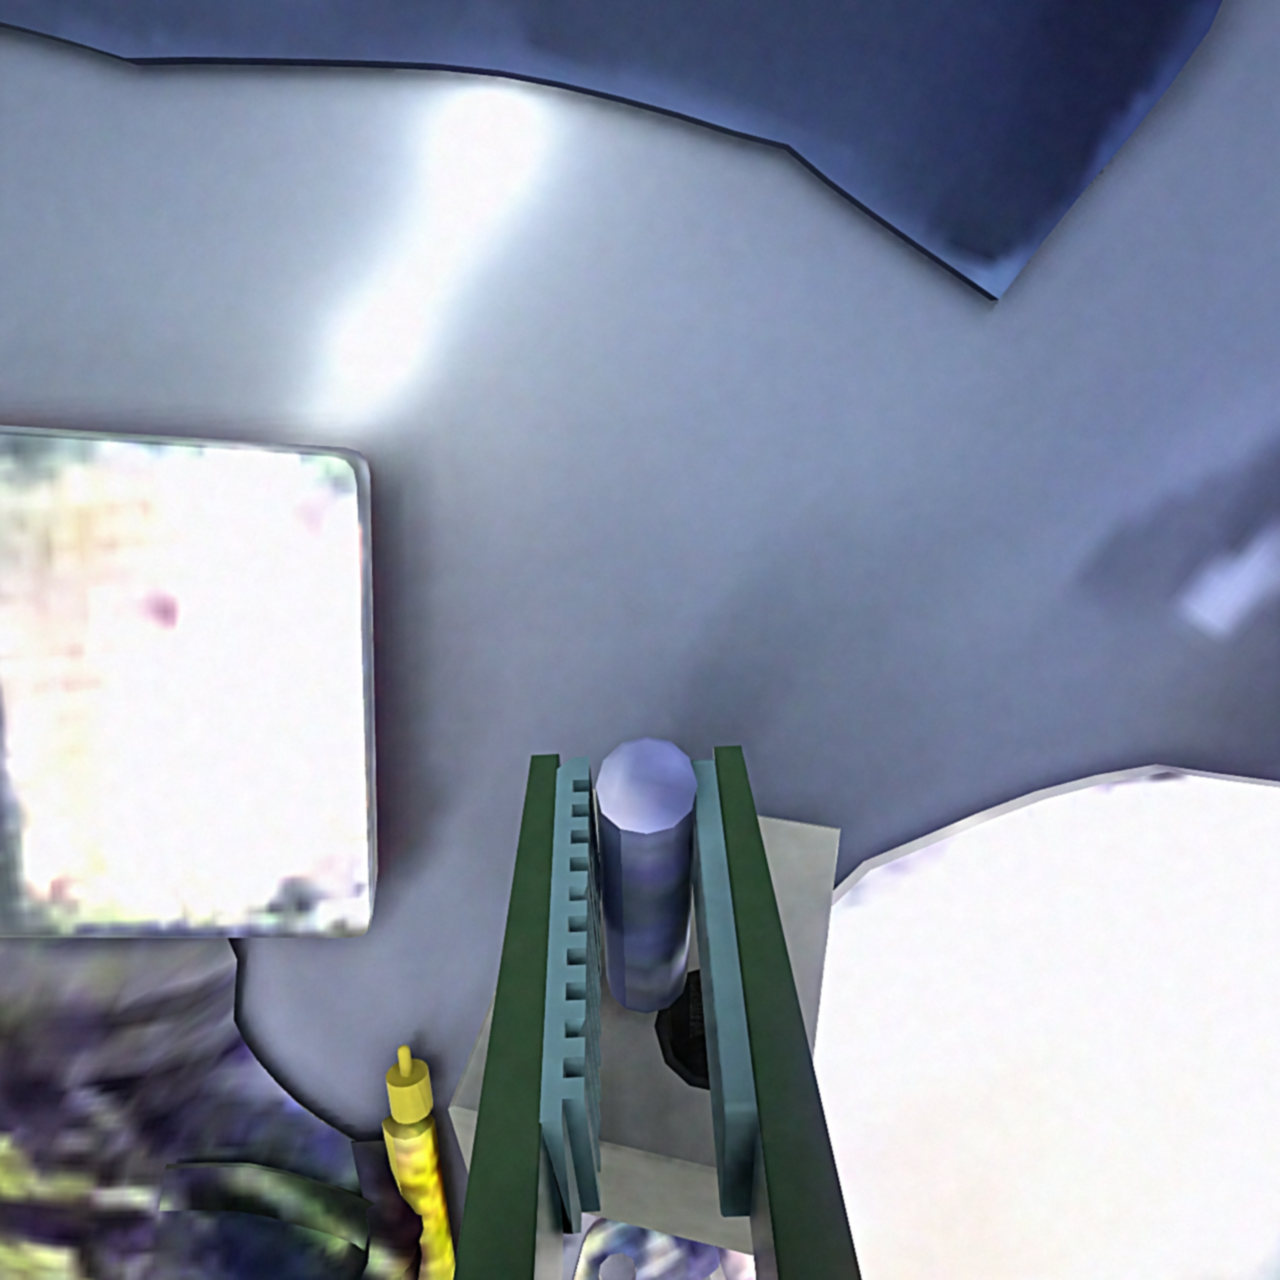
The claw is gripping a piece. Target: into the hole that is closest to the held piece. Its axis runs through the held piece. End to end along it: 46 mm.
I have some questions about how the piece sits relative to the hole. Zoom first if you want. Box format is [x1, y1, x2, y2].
[410, 730, 930, 1250]
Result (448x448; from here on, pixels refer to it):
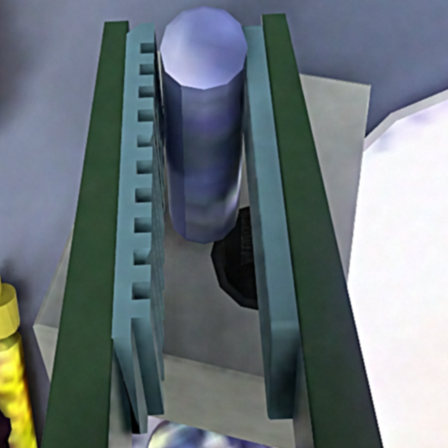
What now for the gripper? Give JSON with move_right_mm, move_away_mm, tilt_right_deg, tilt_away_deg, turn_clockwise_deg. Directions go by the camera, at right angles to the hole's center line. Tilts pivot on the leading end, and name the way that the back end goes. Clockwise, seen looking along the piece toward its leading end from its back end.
{"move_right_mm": 10.9, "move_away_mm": 0.5, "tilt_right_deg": -1, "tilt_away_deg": 3, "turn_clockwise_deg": 0}
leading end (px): [204, 212]
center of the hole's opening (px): [265, 254]
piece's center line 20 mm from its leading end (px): [203, 146]
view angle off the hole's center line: 30 degrees
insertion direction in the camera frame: [0.03, 0.78, 0.63]
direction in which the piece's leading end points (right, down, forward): [0.01, 0.75, 0.67]
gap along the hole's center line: 14.4 mm
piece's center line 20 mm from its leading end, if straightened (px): [200, 141]
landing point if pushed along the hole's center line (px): [206, 256]
